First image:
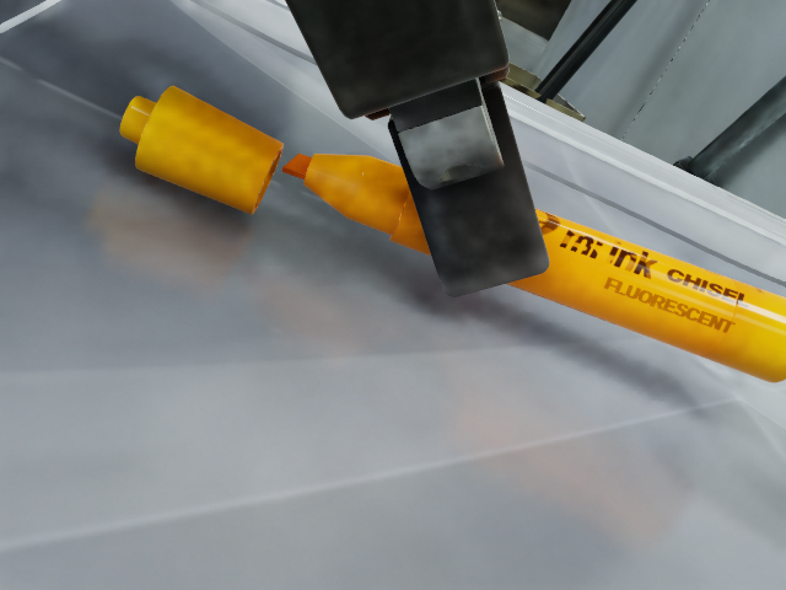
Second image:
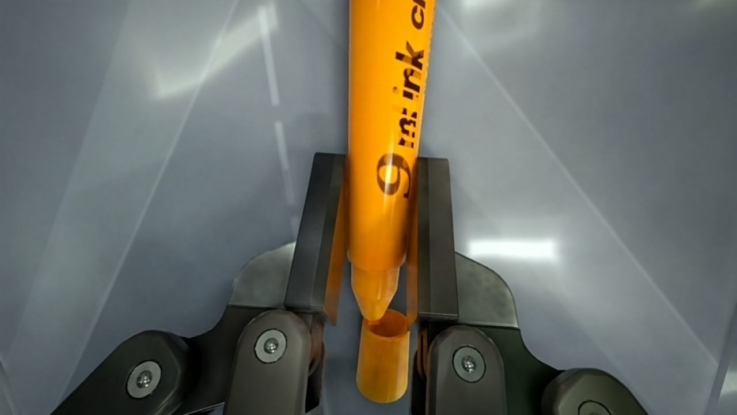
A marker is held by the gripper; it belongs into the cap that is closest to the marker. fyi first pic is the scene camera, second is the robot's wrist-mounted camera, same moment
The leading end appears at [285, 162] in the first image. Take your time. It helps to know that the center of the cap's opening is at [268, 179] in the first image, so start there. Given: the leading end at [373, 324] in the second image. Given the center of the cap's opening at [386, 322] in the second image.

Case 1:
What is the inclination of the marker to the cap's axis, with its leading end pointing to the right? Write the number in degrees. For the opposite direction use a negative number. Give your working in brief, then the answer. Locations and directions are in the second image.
Leading end at [373, 324]
50 mm back along its center line: [382, 176]
If it were straight, that would be at [382, 172]
The difference has a component of 1.1 px to the right
At about 3.73 px/mm, that's 1.1 / 3.73 = 0.3 mm
Its back end leans asin(0.3 / 50) = 0° that way
=> 0
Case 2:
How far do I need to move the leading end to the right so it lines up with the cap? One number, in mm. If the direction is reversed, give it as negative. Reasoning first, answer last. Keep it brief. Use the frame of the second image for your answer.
Leading end at [373, 324], cap at [386, 322]
Gap along the axis ≈ 1.6 mm
Pushed straight in, it lands at [372, 328]
Its miss has a component of 12.8 px to the left
Scale that way ≈ 3.02 px/mm
Offset = 12.8 / 3.02 = 4.2 mm
=> +4.2
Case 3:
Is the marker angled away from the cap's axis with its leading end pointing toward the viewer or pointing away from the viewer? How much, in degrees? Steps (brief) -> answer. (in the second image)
If it were straight, the marker would be seen about 51° from end-on
It's seen about 46° from end-on
Its back end leans 51 - 46 = 5° toward the viewer, so its leading end points away from the viewer
=> Away, 5°
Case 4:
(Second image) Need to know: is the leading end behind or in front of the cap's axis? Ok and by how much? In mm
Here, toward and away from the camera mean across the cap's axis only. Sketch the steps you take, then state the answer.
The second image: leading end at [373, 324], cap at [386, 322]
The first image: leading end at [285, 162], cap at [268, 179]
Let g be the gap along the axis, d the offset away from the second image's camera, and s the offset to the right in the second image
s ≈ -4.2 mm
In the second image it looks -1.0 mm out along the axis: 0.79 g + 0.62 d + 0.02 s = -1.0
In the first image it looks -4.6 mm across the axis (down is positive): 0.95 d + 0.31 s = -4.6
Solving: g = 1.6 mm, d = -3.5 mm
=> In front, 3.5 mm
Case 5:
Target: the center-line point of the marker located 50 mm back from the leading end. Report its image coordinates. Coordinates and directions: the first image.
[507, 244]
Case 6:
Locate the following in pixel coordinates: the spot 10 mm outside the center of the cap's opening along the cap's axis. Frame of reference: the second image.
[388, 297]
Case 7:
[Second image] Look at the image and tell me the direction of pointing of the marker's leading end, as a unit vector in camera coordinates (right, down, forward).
[-0.05, 0.92, 0.38]
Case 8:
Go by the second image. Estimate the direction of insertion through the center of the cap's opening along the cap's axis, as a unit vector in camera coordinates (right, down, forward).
[-0.05, 0.95, 0.30]
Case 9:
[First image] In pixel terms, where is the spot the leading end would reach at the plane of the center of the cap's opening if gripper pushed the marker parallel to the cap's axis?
[278, 159]
